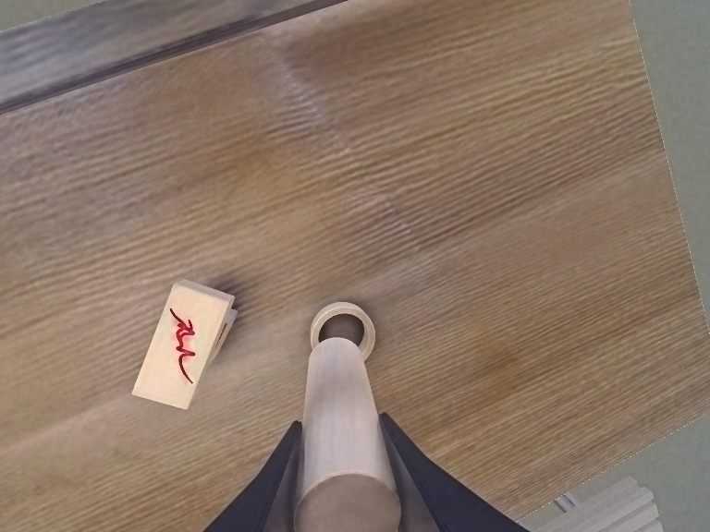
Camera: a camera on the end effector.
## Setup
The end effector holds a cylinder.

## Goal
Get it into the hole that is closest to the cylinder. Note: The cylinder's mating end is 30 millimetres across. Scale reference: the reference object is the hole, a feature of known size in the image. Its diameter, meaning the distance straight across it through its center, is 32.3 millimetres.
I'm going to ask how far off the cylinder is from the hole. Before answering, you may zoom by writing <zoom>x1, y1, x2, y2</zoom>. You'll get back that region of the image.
<zoom>170, 202, 500, 532</zoom>
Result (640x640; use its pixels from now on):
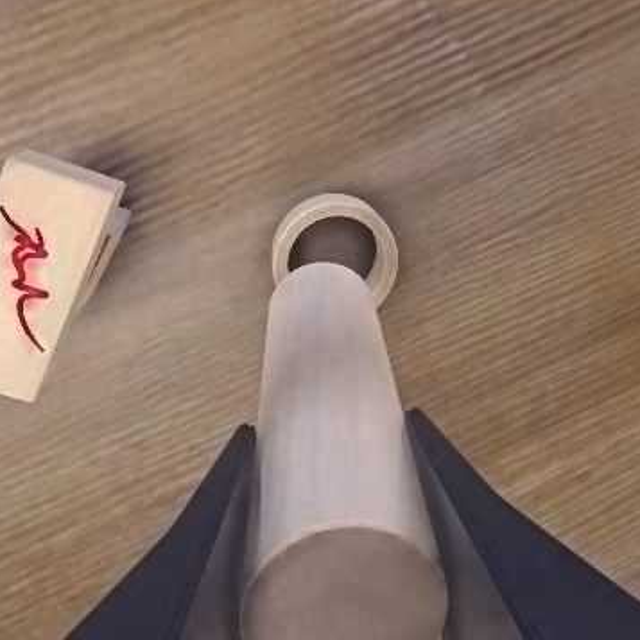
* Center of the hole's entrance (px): (336,264)
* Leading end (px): (321,311)
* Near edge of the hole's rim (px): (321,217)
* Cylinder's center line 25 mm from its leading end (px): (325,360)
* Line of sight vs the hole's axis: 20°
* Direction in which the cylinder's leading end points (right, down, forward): [-0.09, -0.18, 0.98]
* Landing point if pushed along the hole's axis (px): (312,276)
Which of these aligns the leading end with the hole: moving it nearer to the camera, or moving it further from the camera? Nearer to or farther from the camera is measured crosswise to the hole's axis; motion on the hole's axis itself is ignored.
Nearer
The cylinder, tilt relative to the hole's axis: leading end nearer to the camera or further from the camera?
Nearer
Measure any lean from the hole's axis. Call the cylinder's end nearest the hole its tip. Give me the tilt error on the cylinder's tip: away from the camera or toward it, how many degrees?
Toward the camera, 4°
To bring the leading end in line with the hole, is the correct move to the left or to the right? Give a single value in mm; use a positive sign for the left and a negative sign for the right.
-9
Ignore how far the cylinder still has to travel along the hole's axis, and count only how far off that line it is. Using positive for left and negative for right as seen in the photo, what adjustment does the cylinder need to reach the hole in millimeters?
-9 mm
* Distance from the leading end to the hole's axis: 9 mm
